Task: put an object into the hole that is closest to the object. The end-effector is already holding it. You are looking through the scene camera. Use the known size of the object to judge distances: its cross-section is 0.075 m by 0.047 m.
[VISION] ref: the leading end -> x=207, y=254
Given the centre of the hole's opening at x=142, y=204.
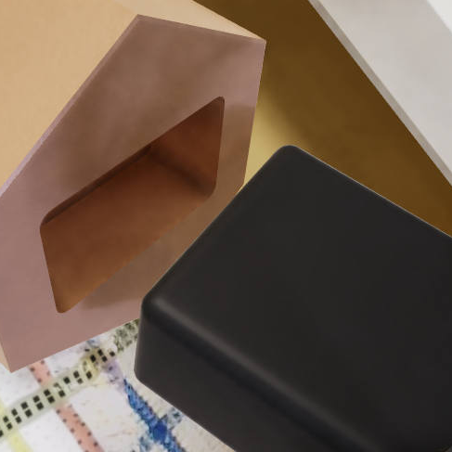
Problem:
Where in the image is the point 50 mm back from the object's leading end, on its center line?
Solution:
x=351, y=347

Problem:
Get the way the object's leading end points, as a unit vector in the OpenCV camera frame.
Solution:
[-0.82, -0.53, 0.22]

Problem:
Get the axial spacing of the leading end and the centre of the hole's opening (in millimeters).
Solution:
27.5 mm

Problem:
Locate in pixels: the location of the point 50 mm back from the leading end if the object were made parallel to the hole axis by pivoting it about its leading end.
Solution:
x=345, y=354

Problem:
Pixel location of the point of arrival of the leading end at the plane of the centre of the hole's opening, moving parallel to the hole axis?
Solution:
x=142, y=206

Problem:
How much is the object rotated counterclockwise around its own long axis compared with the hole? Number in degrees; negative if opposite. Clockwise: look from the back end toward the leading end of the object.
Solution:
0

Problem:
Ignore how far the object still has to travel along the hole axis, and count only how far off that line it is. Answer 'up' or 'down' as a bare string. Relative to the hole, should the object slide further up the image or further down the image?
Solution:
up

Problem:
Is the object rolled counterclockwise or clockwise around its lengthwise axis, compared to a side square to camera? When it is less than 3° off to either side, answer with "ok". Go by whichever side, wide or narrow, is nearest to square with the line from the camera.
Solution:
clockwise

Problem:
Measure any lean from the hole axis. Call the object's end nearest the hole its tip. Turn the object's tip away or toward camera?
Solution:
away

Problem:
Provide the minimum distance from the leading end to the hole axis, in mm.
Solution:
0.8 mm
